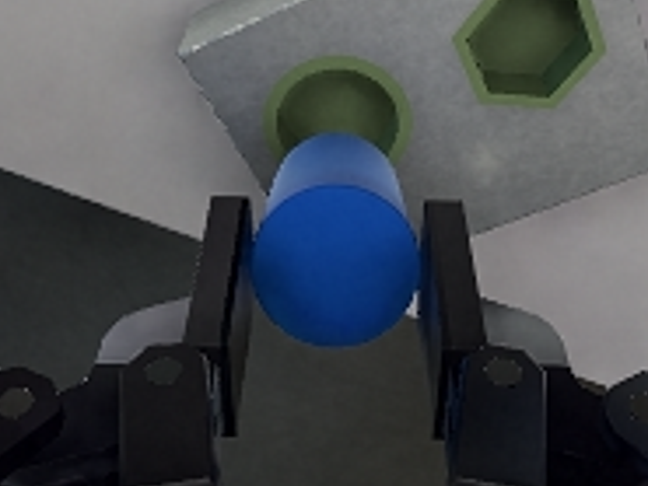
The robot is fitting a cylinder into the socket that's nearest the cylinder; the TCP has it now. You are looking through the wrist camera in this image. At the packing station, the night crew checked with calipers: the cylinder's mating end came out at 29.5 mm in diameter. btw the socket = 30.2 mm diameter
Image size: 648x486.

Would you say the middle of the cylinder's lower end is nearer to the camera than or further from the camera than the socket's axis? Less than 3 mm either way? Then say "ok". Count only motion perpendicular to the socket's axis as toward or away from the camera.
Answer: Further
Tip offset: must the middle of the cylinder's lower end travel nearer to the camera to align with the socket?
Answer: Yes
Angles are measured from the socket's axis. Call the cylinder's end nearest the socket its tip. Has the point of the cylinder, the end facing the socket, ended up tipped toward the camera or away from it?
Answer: Away from it
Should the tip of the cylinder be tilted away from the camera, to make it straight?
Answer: No
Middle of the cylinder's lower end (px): [335, 194]
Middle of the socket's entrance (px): [337, 125]
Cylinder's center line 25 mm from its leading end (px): [335, 220]
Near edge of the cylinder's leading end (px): [337, 132]
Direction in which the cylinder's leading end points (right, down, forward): [-0.02, -0.27, 0.96]
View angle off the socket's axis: 28°
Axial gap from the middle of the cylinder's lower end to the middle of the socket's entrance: 17 mm
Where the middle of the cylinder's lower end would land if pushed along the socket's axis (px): [336, 157]
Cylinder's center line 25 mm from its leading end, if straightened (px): [334, 257]
